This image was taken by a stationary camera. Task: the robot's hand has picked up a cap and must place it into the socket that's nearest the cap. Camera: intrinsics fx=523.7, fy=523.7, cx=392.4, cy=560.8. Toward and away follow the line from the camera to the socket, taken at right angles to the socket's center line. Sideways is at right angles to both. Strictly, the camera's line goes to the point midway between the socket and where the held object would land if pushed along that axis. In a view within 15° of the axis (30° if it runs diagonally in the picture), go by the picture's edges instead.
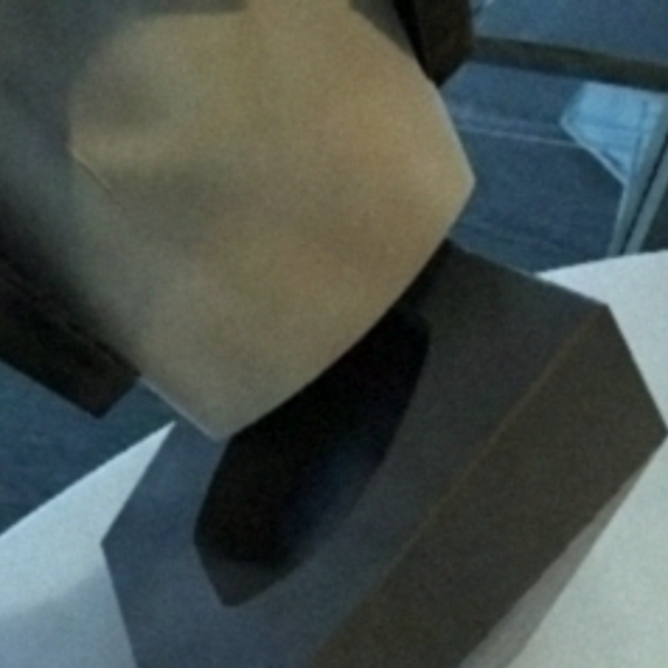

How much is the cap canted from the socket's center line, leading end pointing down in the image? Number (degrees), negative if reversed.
+13
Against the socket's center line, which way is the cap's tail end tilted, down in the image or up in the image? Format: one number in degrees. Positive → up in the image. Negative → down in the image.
+13
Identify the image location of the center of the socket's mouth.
[294, 447]
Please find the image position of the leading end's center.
[320, 300]
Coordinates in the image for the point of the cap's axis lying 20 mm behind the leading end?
[202, 140]
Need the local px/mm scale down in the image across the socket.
7.1
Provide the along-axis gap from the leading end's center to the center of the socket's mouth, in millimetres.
5.9
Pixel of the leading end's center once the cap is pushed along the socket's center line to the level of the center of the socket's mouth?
[350, 326]
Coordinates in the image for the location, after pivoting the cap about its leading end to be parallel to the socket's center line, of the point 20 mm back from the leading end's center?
[181, 178]
